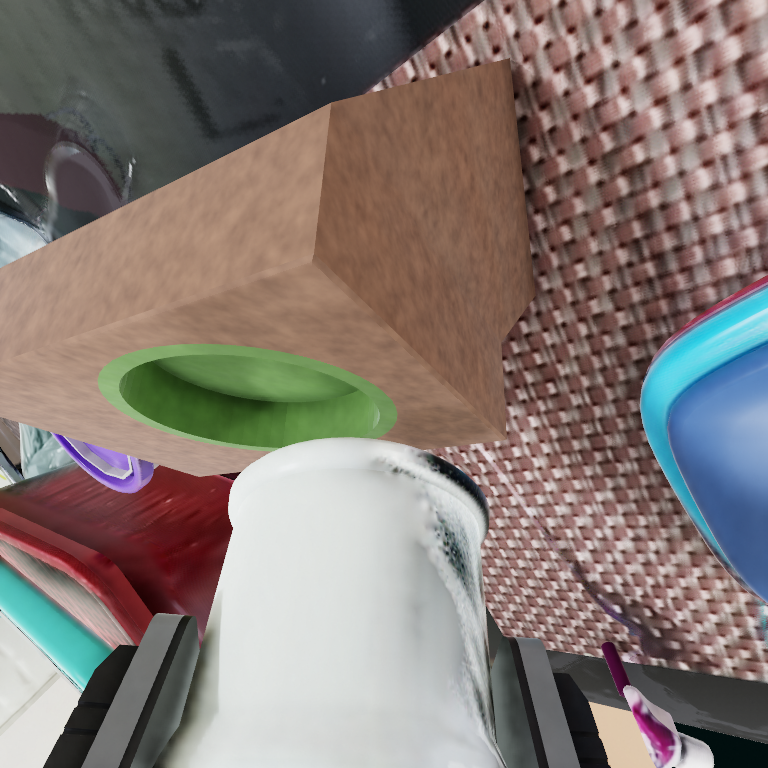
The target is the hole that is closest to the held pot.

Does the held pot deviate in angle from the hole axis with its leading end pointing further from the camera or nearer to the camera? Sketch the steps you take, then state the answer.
If it were straight, the held pot would be seen about 80° from end-on
It's seen about 61° from end-on
Its tail end leans 80 - 61 = 19° nearer to the camera, so its leading end points further from the camera
Answer: Further
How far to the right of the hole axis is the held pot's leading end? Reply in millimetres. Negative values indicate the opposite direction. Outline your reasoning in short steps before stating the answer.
Leading end at (359, 510), hole at (255, 411)
Gap along the axis ≈ 24.5 mm
Pushed straight in, it lands at (365, 420)
Its miss has a component of 110.4 px to the right
Scale that way ≈ 3.71 px/mm
Offset = 110.4 / 3.71 = 29.8 mm
Answer: 29.8
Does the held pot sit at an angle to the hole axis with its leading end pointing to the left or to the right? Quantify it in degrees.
4° right
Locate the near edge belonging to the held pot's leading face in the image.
(383, 436)
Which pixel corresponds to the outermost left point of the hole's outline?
(123, 399)
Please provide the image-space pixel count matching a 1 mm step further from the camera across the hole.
1.3
